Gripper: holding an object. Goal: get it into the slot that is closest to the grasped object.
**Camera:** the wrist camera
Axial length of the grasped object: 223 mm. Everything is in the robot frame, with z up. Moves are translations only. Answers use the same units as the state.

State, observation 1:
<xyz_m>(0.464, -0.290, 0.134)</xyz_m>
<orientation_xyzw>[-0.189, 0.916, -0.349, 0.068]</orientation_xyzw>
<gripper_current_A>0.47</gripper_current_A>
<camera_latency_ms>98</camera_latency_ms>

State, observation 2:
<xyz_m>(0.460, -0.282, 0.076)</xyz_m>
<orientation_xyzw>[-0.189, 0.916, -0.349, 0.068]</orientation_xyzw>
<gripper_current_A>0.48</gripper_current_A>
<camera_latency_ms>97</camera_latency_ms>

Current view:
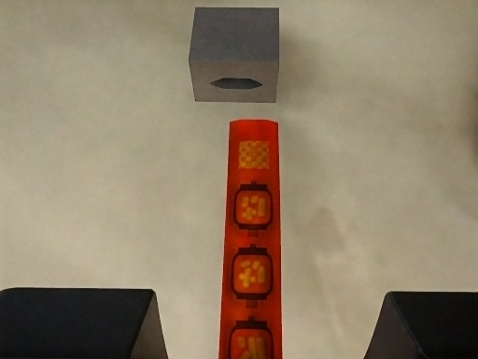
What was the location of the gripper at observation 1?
(0.464, -0.290, 0.134)
